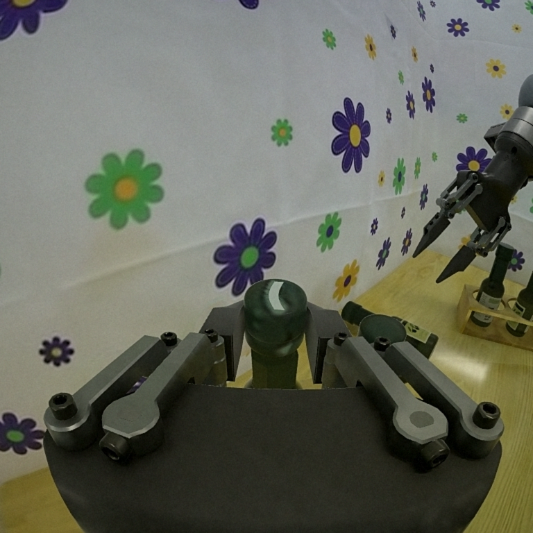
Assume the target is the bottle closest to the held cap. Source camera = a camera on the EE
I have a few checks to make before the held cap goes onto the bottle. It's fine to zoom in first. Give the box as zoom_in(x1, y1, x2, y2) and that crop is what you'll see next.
zoom_in(200, 250, 350, 400)
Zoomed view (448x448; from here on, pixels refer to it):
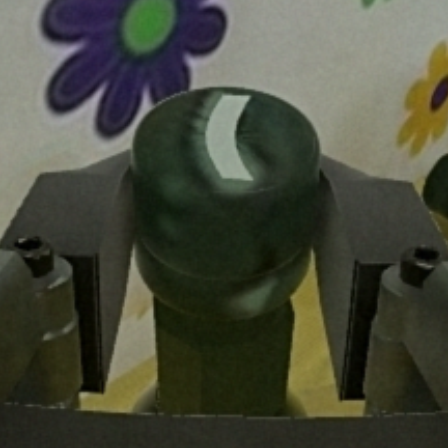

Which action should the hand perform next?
Tilt the held cap's top 5° farther from the camera, pivoting on its leading end. Shift the held cap 6 mm closer to the camera. Then slide it straight on.

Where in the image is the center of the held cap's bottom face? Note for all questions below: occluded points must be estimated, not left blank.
(222, 259)

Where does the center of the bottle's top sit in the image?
(222, 300)

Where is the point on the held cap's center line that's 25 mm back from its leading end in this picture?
(226, 152)

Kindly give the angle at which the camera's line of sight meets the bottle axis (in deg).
46°

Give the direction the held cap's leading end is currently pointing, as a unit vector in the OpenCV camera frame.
[-0.01, 0.86, 0.51]

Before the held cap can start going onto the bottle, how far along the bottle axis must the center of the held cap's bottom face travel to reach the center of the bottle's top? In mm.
4 mm

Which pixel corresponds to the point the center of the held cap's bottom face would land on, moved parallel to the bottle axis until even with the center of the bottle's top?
(221, 277)

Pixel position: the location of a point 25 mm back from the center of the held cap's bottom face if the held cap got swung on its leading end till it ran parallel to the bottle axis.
(224, 144)

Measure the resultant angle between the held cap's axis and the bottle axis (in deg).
5°
